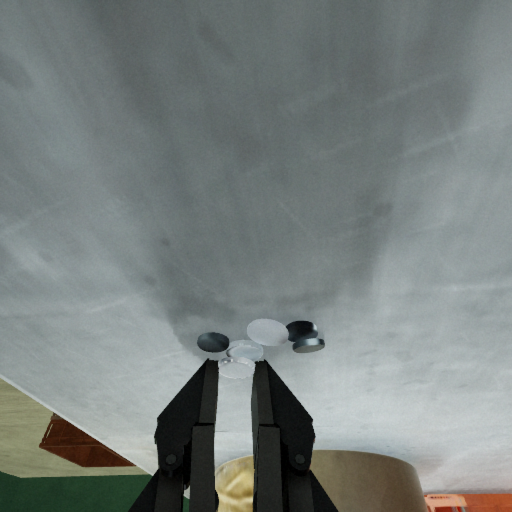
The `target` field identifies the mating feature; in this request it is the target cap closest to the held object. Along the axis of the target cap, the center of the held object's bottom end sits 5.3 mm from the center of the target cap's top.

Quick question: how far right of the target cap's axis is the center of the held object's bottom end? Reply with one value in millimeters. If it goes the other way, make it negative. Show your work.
Leading end at x=236, y=365, target cap at x=244, y=354
Gap along the axis ≈ 5.3 mm
Pushed straight on, it lands at x=237, y=355
Its miss has a component of 7.1 px left
Scale that way ≈ 1.96 px/mm
Offset = 7.1 / 1.96 = 3.6 mm
Answer: -3.6
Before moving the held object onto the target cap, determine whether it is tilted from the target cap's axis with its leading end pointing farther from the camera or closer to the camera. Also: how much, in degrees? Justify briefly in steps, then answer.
If it were straight, the held object would be seen about 64° from end-on
It's seen about 64° from end-on
Its rear end leans 64 - 64 = 0°
Answer: 0°
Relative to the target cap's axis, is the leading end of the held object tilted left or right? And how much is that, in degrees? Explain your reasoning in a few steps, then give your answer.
Leading end at x=236, y=365
10 mm back along its center line: x=235, y=385
If it were straight, that would be at x=235, y=385
The difference has a component of 0.3 px left
At about 2.09 px/mm, that's 0.3 / 2.09 = 0.1 mm
Its rear end leans asin(0.1 / 10) = 1° that way, so its leading end points right
Answer: 1° right
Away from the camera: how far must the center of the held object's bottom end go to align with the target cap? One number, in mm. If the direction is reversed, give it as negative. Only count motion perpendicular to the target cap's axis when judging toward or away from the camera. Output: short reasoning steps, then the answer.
Leading end at x=236, y=365, target cap at x=244, y=354
Gap along the axis ≈ 5.3 mm
Pushed straight on, it lands at x=237, y=355
Its miss has a component of 1.7 px farther from the camera
Scale that way ≈ 0.94 px/mm
Offset = 1.7 / 0.94 = 1.8 mm
Answer: -1.8
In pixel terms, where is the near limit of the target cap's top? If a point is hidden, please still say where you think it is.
x=244, y=344
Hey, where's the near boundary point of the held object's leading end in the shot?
x=236, y=356
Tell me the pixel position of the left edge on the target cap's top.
x=225, y=353
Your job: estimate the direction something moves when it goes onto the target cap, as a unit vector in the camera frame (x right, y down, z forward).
[0.01, -0.72, 0.70]
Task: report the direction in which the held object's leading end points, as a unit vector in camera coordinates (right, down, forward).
[0.03, -0.71, 0.70]
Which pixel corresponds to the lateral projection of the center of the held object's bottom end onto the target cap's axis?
x=243, y=364
